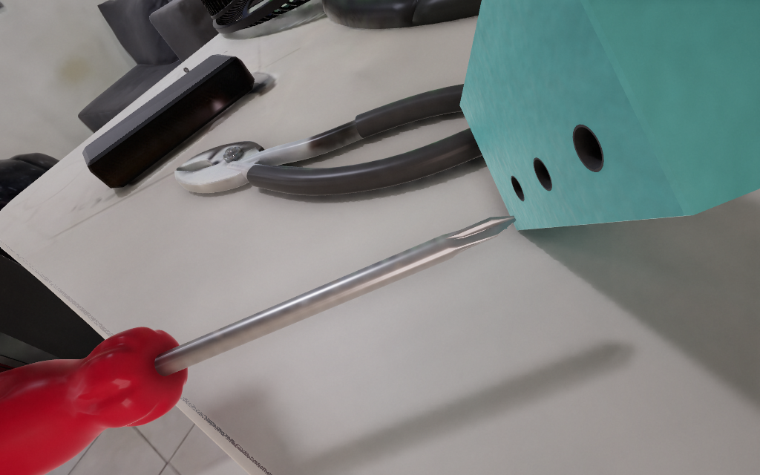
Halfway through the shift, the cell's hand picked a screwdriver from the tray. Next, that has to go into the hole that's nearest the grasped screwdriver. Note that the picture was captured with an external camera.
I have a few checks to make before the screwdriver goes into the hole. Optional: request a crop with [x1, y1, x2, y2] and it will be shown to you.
[350, 90, 620, 360]
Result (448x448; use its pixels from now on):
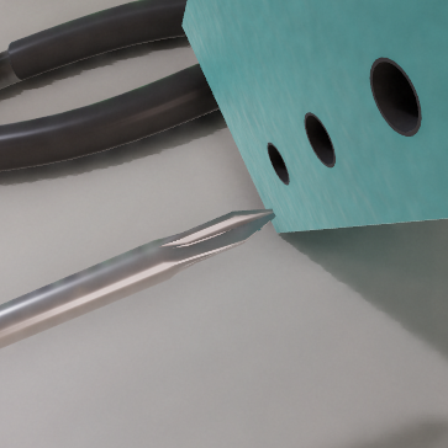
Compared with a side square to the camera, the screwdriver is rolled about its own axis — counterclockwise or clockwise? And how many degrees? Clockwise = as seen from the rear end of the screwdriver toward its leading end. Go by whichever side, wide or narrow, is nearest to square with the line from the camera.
counterclockwise, 7 degrees
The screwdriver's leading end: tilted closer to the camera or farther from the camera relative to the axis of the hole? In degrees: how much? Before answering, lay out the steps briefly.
Leading end at (273, 213)
30 mm back along its center line: (67, 298)
If it were straight, that would be at (68, 300)
The difference has a component of 0.6 px closer to the camera
At about 1.03 px/mm, that's 0.6 / 1.03 = 0.6 mm
Its rear end leans asin(0.6 / 30) = 1° that way, so its leading end points farther from the camera
Answer: farther, 1 degree
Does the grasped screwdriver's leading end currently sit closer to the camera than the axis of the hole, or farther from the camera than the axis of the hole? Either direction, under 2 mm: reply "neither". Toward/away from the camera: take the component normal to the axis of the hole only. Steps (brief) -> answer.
Leading end at (273, 213), hole at (319, 140)
Gap along the axis ≈ 8.0 mm
Pushed straight in, it lands at (331, 188)
Its miss has a component of 9.3 px farther from the camera
Scale that way ≈ 2.65 px/mm
Offset = 9.3 / 2.65 = 3.5 mm
Answer: farther
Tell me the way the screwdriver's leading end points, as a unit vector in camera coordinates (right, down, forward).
[0.91, -0.39, -0.11]
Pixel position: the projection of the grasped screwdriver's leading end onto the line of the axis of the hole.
(258, 166)
